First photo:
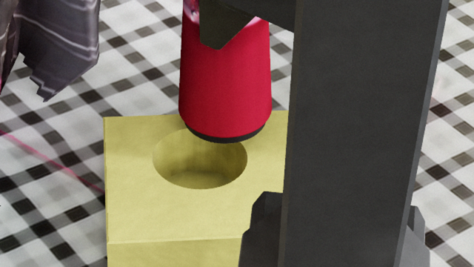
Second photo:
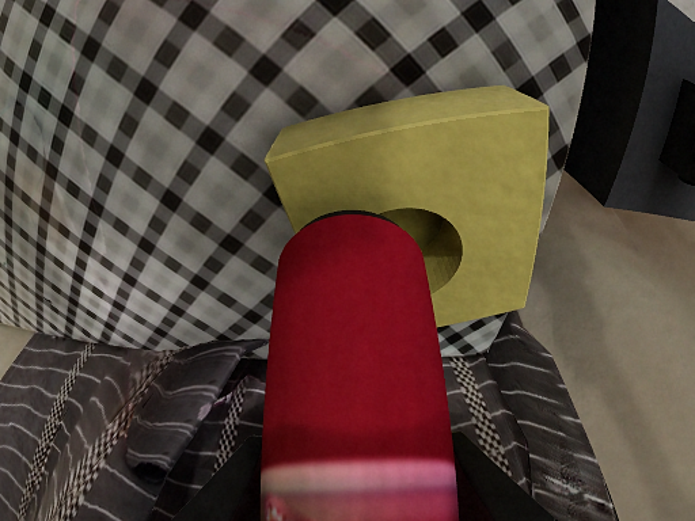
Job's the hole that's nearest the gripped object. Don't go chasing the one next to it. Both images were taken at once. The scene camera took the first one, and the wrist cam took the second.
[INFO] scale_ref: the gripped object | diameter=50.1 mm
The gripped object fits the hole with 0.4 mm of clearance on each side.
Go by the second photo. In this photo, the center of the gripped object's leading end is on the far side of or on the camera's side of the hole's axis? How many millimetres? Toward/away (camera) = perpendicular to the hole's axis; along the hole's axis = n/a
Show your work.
The second photo: leading end at (350, 261), hole at (403, 261)
The first photo: leading end at (225, 118), hole at (199, 157)
Let g be the gap along the axis, d the offset away from the second photo's camera, and s the offset to the right in the second photo
s ≈ -19.8 mm
In the second photo it looks -4.0 mm out along the axis: 0.67 g + 0.74 d + 0.08 s = -4.0
In the first photo it looks 13.2 mm across the axis (right is positive): -1.0 d = 13.2
Solving: g = 11.0 mm, d = -13.2 mm
=> camera's side, 13.2 mm

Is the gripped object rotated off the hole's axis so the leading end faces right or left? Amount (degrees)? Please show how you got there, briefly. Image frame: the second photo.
Leading end at (350, 261)
50 mm back along its center line: (355, 391)
If it were straight, that would be at (354, 389)
The difference has a component of 0.7 px right
At about 3.9 px/mm, that's 0.7 / 3.9 = 0.2 mm
Its back end leans asin(0.2 / 50) = 0° that way
=> 0°

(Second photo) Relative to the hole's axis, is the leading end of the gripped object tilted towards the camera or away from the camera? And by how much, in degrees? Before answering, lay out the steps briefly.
If it were straight, the gripped object would be seen about 41° from end-on
It's seen about 42° from end-on
Its back end leans 42 - 41 = 1° away from the camera, so its leading end points towards the camera
=> towards, 1°
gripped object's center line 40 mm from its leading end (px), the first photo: (225, 58)
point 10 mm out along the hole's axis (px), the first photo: (200, 143)
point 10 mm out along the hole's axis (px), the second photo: (406, 278)
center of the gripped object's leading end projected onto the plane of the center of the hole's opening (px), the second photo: (350, 242)
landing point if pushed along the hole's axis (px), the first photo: (224, 134)
